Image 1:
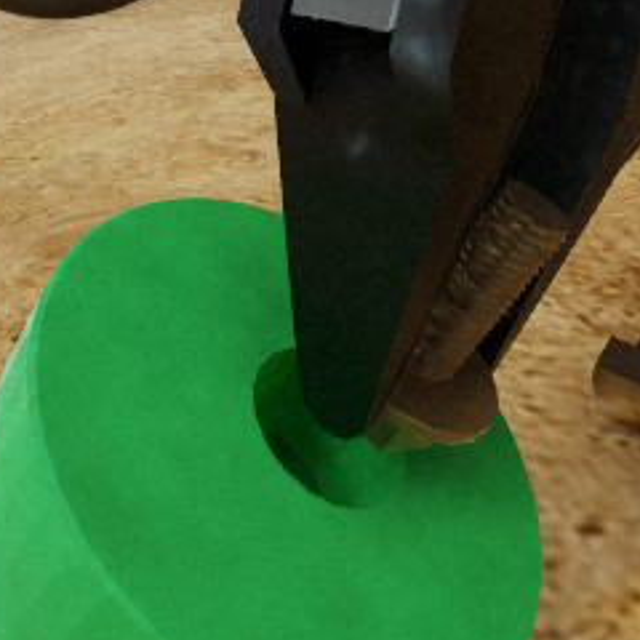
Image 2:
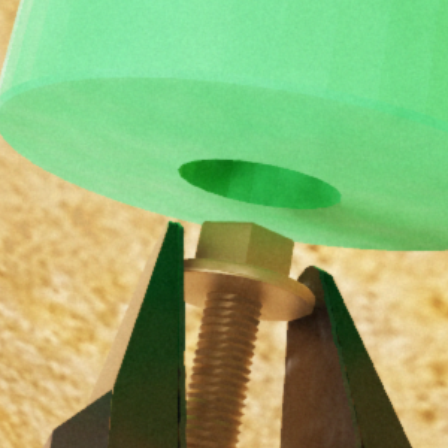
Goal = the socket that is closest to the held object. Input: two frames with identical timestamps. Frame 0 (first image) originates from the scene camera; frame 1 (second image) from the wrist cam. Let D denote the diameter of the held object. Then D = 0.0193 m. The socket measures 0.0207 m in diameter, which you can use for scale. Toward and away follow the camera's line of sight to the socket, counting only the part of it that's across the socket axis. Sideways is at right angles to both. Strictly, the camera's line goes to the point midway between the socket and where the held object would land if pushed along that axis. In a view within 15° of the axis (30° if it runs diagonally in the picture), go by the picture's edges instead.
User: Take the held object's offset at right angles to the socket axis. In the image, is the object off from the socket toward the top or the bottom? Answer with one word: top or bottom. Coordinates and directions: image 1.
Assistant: bottom
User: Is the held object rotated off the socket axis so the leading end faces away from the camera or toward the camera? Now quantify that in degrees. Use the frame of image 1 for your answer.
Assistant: away, 1°
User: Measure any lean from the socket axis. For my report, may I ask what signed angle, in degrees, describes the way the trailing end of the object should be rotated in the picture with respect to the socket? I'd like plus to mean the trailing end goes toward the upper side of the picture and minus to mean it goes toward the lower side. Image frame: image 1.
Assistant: -9°
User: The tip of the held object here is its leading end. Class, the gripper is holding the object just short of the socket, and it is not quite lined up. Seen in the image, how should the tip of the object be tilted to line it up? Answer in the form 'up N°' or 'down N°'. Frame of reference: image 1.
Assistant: up 9°
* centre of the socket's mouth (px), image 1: [334, 425]
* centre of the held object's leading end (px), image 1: [379, 407]
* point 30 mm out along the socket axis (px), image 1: [530, 253]
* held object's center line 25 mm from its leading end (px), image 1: [522, 228]
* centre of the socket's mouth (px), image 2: [258, 185]
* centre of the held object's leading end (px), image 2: [245, 237]
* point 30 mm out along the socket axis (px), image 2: [215, 427]
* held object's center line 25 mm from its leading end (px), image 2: [208, 438]
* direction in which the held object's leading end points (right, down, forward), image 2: [0.21, -0.90, 0.37]
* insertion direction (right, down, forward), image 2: [0.20, -0.95, 0.22]
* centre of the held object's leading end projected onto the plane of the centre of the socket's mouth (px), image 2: [254, 188]
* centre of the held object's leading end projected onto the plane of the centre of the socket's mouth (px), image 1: [342, 438]
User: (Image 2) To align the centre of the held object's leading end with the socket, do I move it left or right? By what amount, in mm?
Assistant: right, 0.5 mm
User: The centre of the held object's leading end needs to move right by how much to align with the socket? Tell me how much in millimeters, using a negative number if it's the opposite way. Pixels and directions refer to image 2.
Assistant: 0.5
